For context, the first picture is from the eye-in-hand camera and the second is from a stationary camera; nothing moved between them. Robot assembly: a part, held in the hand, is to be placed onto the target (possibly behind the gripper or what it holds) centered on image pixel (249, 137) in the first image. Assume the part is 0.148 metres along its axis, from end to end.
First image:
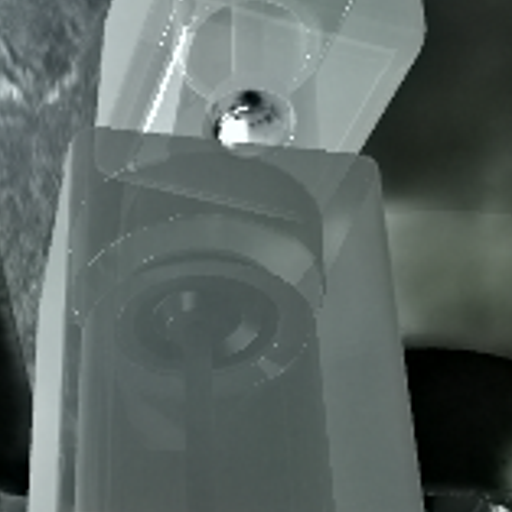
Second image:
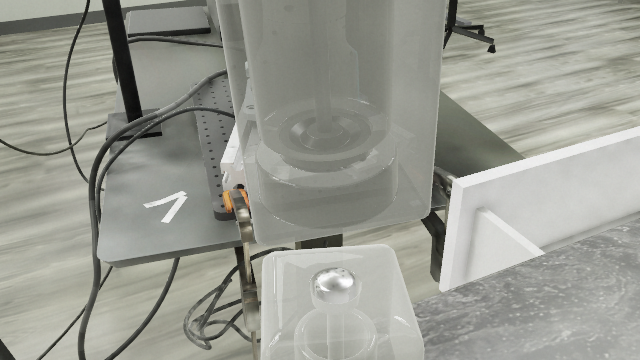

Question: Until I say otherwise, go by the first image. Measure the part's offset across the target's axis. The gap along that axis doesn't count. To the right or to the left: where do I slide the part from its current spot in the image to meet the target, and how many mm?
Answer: To the right, 9.0 mm
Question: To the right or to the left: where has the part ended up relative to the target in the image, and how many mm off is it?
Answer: To the left, 9.0 mm
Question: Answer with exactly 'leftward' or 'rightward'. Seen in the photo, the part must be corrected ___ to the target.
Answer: rightward
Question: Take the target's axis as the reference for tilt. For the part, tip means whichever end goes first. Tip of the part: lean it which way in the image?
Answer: Right
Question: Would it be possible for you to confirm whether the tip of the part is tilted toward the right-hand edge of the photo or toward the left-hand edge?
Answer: It is tilted toward the left-hand edge.
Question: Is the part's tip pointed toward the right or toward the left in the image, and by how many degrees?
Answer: Toward the left, 2.2°
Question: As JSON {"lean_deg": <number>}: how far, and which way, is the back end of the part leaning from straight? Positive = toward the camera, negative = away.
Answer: {"lean_deg": -3.3}
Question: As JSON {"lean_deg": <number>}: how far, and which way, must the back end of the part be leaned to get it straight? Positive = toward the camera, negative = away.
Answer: {"lean_deg": 3.3}
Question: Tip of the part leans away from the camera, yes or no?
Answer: No
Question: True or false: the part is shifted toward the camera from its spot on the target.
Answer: True
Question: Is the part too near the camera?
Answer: Yes
